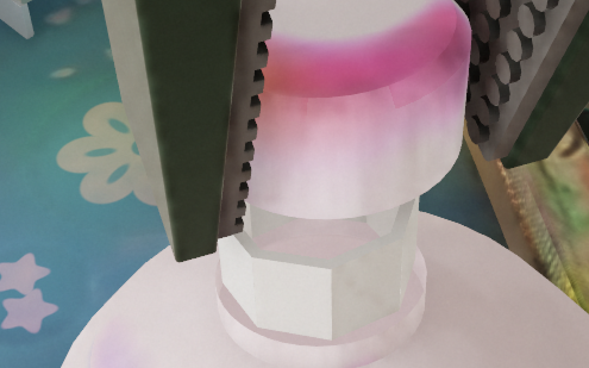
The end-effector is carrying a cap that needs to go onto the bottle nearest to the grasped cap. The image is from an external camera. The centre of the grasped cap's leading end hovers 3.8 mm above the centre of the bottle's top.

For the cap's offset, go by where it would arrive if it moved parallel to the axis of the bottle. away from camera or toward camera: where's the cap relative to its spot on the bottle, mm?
away from camera, 6 mm

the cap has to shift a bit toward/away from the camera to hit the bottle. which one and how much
toward, 6 mm

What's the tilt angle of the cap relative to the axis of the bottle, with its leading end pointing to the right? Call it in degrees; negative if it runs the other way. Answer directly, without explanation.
0

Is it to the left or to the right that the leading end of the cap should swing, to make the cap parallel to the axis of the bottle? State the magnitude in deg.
0 deg

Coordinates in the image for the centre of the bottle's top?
[315, 198]

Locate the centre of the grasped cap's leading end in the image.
[330, 139]

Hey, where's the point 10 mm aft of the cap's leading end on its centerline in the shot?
[329, 69]

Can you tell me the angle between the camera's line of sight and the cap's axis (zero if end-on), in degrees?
49

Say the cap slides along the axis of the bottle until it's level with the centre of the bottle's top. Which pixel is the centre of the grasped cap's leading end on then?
[330, 163]

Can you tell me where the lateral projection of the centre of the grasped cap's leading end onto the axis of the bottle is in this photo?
[315, 174]

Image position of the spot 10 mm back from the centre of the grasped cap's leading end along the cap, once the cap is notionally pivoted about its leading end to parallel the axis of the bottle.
[329, 69]
